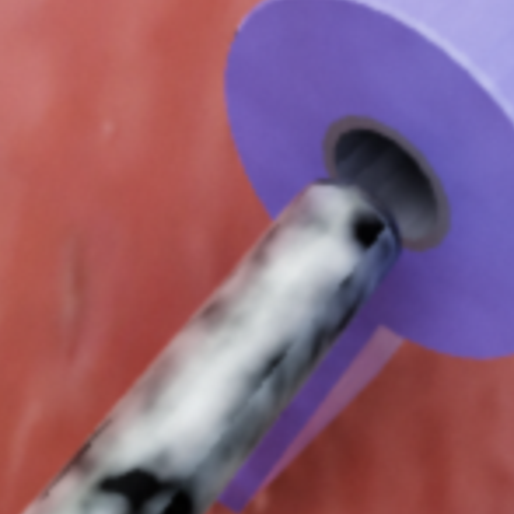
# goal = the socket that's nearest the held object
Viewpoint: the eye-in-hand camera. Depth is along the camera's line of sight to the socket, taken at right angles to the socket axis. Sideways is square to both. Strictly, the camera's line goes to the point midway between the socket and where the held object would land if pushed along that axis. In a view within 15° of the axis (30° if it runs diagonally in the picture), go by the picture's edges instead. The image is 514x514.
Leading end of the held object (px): (357, 215)
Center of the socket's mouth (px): (384, 184)
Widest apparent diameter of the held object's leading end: 116 px
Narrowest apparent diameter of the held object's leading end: 65 px
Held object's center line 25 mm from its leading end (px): (163, 456)
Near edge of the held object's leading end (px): (383, 192)
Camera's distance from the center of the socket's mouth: 11.9 cm
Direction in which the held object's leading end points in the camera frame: [0.51, -0.59, 0.62]
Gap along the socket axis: 2.8 mm
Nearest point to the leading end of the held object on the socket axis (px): (362, 204)
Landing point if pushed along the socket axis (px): (380, 195)
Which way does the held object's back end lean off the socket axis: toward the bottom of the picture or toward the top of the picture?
Down
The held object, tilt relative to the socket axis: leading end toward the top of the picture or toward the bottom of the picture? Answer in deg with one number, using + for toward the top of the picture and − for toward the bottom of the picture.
7.5
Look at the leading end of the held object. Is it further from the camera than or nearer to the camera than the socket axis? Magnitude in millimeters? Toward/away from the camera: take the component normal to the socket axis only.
Further, 1.5 mm
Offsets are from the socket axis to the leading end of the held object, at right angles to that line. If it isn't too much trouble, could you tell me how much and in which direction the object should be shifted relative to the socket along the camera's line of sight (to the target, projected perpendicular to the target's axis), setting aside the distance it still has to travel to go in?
1.5 mm toward the camera
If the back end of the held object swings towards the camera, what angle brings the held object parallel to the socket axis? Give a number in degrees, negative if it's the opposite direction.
-0.9
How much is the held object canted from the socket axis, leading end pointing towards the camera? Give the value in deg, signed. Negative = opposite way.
-0.9
